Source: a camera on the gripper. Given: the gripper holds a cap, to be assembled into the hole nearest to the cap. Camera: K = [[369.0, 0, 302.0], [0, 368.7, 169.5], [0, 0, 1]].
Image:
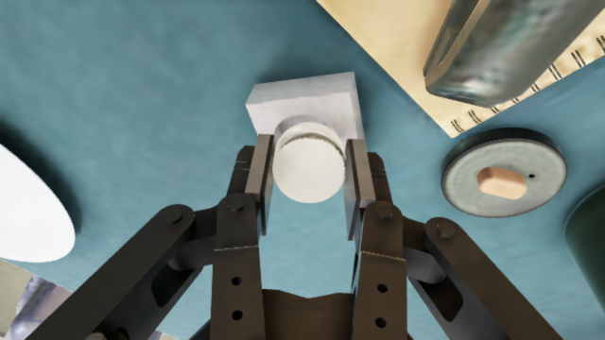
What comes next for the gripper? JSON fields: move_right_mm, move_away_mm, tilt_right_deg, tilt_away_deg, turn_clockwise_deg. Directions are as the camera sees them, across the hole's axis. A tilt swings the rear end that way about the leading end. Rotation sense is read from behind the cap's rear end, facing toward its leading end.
{"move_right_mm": -2.7, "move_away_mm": 8.7, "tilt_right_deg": -5, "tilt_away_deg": 21, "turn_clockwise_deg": 0}
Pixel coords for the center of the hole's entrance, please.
[306, 142]
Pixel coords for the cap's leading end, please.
[309, 154]
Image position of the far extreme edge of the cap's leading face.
[302, 183]
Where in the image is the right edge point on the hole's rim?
[338, 150]
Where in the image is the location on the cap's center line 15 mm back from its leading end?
[309, 167]
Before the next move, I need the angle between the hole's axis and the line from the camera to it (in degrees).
41 deg
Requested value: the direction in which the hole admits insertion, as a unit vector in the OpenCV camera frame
[0.18, -0.69, 0.71]
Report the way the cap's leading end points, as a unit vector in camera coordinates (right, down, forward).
[0.01, -0.41, 0.91]
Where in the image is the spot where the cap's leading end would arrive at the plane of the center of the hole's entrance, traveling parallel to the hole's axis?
[315, 130]
